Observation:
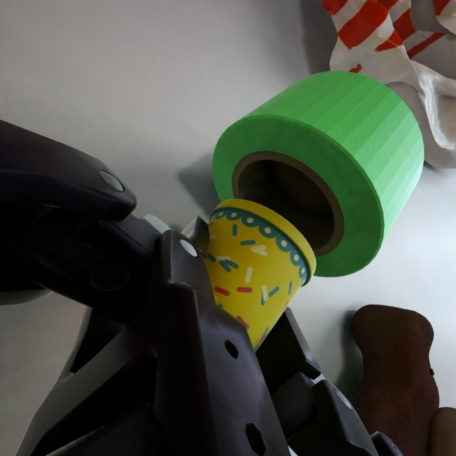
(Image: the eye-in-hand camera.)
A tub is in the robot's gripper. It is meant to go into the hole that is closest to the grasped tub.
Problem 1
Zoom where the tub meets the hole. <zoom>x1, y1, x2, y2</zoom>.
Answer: <zoom>180, 150, 410, 380</zoom>
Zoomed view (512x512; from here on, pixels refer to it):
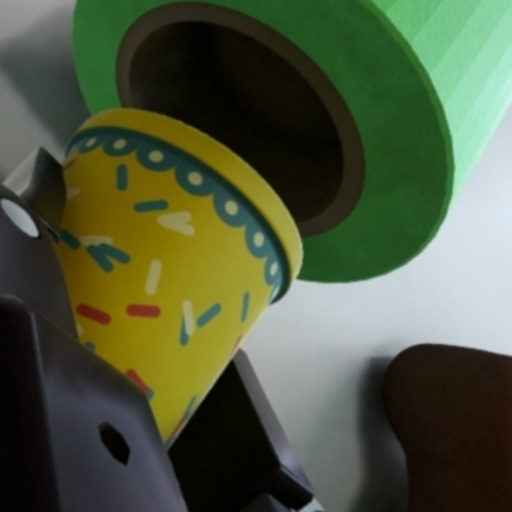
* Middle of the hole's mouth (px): (224, 131)
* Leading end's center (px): (181, 205)
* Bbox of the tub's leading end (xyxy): [78, 106, 304, 289]
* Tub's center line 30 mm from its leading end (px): (87, 336)
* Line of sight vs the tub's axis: 61°
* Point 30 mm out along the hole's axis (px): (131, 229)
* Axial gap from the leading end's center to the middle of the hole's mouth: 18.4 mm
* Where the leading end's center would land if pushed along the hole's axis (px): (234, 147)
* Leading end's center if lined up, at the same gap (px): (170, 188)

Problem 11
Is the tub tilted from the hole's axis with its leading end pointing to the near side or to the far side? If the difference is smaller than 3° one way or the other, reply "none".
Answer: none

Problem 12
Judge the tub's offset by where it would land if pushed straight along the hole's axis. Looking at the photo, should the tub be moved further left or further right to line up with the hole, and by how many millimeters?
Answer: Further left, 3.6 mm

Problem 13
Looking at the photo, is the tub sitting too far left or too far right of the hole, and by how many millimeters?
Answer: Too far right, 3.6 mm

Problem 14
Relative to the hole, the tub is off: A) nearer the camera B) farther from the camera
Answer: B

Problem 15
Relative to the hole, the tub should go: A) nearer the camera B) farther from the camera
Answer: A
